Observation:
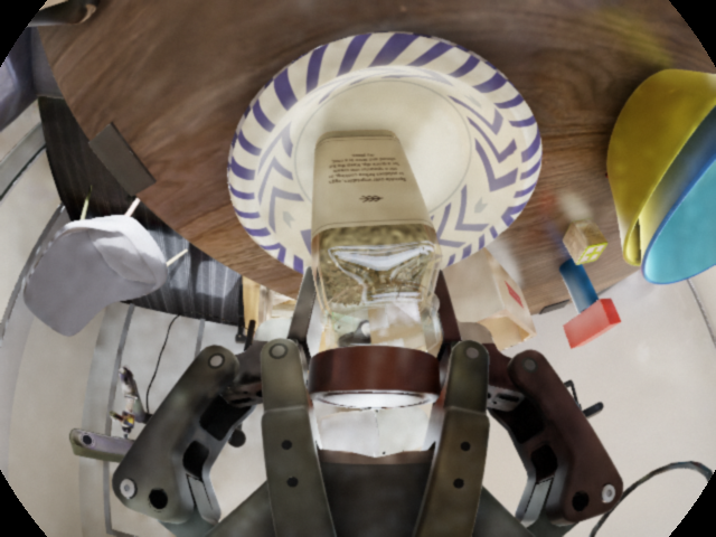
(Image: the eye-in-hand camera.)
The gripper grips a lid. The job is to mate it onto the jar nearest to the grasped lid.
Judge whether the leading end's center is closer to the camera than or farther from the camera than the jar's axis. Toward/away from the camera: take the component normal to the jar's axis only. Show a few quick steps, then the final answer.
Leading end at (374, 365), jar at (384, 348)
Gap along the axis ≈ 3.7 mm
Pushed straight on, it lands at (372, 355)
Its miss has a component of 5.2 px farther from the camera
Scale that way ≈ 0.9 px/mm
Offset = 5.2 / 0.9 = 5.8 mm
Answer: farther
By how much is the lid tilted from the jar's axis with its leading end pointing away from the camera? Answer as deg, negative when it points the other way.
1
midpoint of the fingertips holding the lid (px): (374, 281)
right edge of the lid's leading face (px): (438, 363)
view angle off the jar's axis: 72°
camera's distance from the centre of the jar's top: 9.2 cm
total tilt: 7°
